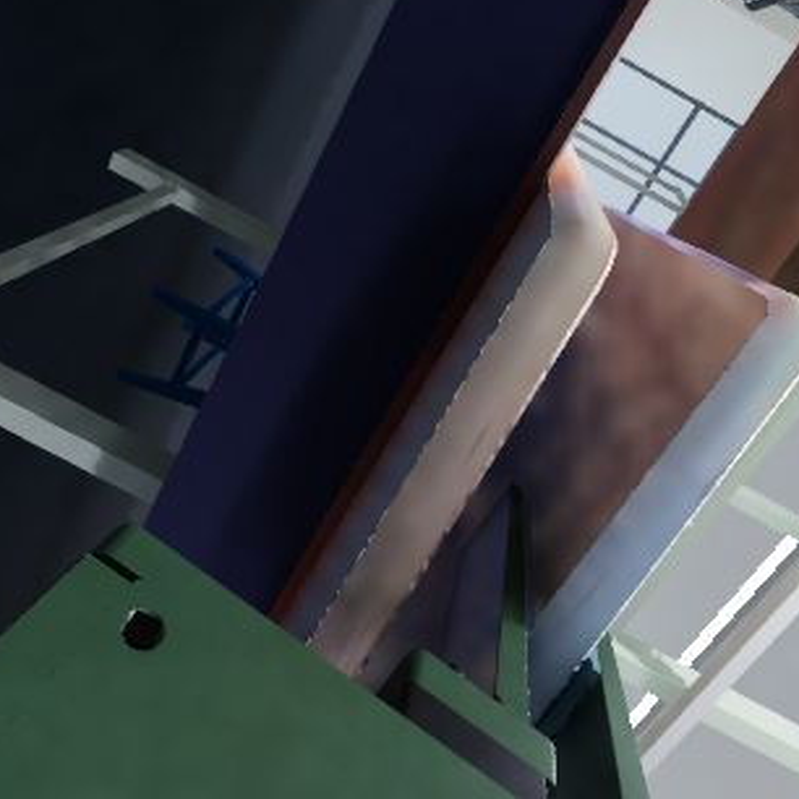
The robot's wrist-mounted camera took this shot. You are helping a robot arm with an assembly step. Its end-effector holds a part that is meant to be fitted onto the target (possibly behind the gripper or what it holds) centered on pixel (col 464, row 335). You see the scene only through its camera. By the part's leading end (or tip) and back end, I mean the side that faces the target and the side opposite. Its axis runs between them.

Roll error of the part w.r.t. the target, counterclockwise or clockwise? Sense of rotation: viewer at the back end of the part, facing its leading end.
Clockwise

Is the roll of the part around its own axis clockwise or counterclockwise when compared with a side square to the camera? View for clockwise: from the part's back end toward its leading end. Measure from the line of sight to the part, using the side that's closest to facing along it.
Counterclockwise
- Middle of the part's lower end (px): (511, 387)
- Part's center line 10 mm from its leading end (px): (530, 401)
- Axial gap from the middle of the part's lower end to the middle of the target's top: 29.8 mm
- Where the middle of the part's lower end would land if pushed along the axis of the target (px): (451, 354)
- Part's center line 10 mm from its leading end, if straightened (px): (532, 398)
